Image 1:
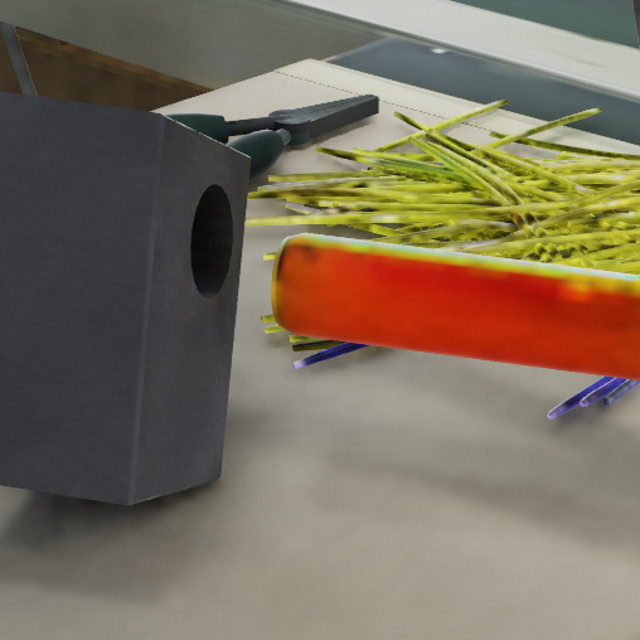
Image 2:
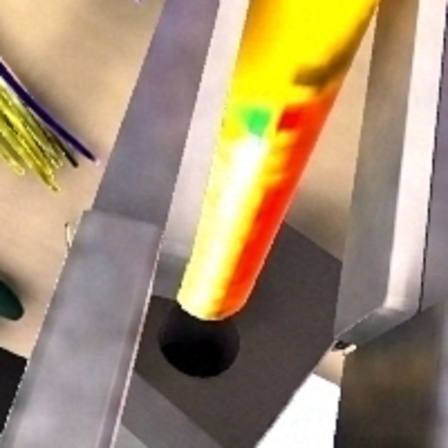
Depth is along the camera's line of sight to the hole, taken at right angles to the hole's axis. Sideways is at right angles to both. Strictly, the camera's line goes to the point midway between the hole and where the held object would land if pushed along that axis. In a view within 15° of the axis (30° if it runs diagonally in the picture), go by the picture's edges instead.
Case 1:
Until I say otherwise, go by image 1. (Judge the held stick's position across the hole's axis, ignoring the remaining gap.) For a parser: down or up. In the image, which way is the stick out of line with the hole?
down
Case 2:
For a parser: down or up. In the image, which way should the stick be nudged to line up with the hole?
up
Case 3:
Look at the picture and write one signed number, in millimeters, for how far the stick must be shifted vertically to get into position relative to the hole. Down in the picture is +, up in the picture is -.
-4.8 mm
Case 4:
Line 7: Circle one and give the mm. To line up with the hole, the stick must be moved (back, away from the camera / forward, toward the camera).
Forward, toward the camera, 3.5 mm
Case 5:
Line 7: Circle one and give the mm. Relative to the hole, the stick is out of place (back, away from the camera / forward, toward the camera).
Back, away from the camera, 3.5 mm
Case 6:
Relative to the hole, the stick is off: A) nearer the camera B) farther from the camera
B
